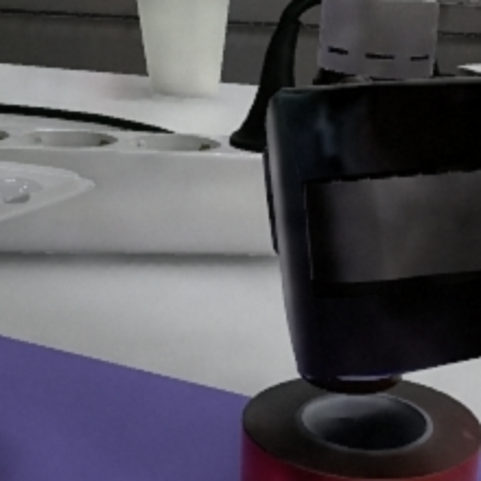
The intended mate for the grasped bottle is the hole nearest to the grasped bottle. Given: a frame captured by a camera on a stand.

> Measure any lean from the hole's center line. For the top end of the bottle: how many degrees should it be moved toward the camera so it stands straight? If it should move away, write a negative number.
-3°
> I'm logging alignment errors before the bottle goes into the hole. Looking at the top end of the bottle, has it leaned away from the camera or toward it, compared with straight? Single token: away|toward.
toward
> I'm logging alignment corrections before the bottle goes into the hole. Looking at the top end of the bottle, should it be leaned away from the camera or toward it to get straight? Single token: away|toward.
away
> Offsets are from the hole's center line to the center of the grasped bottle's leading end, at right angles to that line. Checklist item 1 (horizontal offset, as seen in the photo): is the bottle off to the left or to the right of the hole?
Left
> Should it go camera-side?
Yes.
